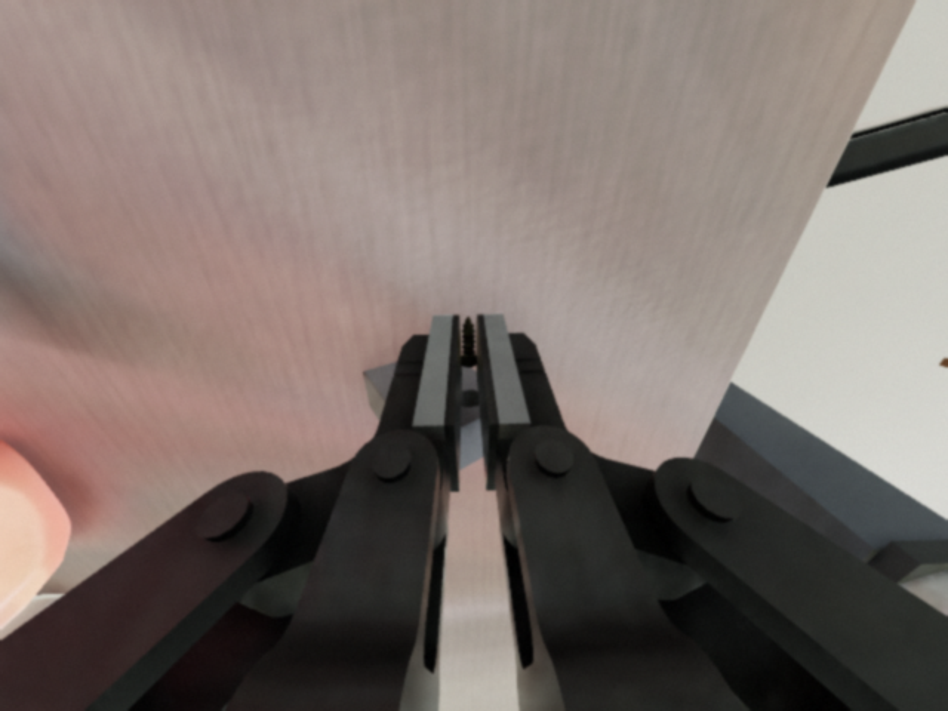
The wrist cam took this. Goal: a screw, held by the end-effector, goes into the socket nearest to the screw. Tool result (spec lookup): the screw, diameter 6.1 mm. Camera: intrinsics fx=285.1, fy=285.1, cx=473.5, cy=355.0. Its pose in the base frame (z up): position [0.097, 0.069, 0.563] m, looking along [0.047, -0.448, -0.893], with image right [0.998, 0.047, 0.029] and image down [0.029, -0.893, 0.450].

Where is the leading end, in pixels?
[469, 363]

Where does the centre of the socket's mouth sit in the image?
[469, 398]

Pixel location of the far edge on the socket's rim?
[469, 389]

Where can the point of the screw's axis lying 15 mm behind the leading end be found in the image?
[468, 315]

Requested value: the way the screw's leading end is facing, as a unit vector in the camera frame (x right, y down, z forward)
[0.01, 0.86, 0.51]

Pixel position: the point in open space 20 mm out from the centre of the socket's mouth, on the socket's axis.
[469, 343]

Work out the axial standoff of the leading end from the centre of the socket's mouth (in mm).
16 mm

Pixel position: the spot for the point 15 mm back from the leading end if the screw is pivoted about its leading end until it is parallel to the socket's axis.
[468, 314]

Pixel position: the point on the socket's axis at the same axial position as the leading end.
[469, 355]

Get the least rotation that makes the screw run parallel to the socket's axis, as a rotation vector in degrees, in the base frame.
[-4, 0, -1]

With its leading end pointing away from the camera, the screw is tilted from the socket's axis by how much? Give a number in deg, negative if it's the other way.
4

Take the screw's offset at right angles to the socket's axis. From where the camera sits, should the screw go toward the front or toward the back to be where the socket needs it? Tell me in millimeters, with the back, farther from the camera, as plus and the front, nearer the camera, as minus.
+5 mm

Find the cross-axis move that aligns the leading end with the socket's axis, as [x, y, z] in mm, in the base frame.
[0.3, 0.0, -5.4]

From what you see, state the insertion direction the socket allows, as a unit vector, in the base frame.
[0.05, -1.00, 0.00]

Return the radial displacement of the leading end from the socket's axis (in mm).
5 mm
